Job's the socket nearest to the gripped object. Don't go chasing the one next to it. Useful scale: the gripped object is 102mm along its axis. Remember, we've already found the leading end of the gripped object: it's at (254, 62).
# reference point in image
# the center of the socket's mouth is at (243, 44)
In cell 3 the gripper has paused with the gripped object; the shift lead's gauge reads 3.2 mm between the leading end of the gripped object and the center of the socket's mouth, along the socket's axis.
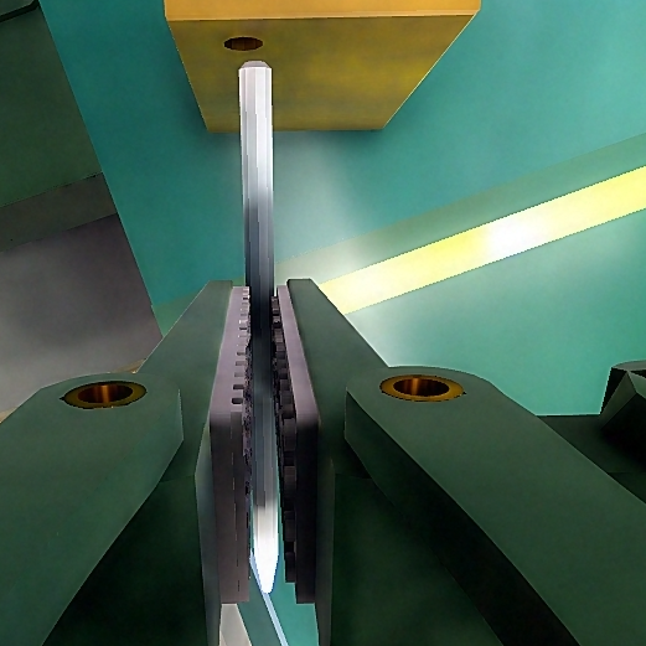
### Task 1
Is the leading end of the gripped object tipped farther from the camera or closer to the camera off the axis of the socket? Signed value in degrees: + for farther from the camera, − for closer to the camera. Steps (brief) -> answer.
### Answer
Leading end at (254, 62)
50 mm back along its center line: (261, 363)
If it were straight, that would be at (261, 369)
The difference has a component of 3.9 px farther from the camera
At about 0.71 px/mm, that's 3.9 / 0.71 = 5.5 mm
Its tail end leans asin(5.5 / 50) = 6° that way, so its leading end points closer to the camera
Final answer: -6
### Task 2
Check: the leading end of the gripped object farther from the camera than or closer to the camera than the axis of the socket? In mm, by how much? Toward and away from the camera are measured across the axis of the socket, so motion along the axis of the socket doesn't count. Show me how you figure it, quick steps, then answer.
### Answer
Leading end at (254, 62), socket at (243, 44)
Gap along the axis ≈ 3.2 mm
Pushed straight in, it lands at (254, 40)
Its miss has a component of 3.9 px closer to the camera
Scale that way ≈ 2.16 px/mm
Offset = 3.9 / 2.16 = 1.8 mm
Final answer: closer, 1.8 mm
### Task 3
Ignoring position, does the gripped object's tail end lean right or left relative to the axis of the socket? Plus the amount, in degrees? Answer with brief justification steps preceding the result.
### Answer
Leading end at (254, 62)
50 mm back along its center line: (261, 363)
If it were straight, that would be at (261, 369)
The difference has a component of 1.1 px right
At about 5.25 px/mm, that's 1.1 / 5.25 = 0.2 mm
Its tail end leans asin(0.2 / 50) = 0° that way
Final answer: 0°
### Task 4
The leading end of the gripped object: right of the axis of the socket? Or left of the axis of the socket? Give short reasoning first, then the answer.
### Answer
Leading end at (254, 62), socket at (243, 44)
Gap along the axis ≈ 3.2 mm
Pushed straight in, it lands at (254, 40)
Its miss has a component of 11.1 px right
Scale that way ≈ 6.12 px/mm
Offset = 11.1 / 6.12 = 1.8 mm
Final answer: right
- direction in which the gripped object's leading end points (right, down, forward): [-0.02, -0.92, -0.39]
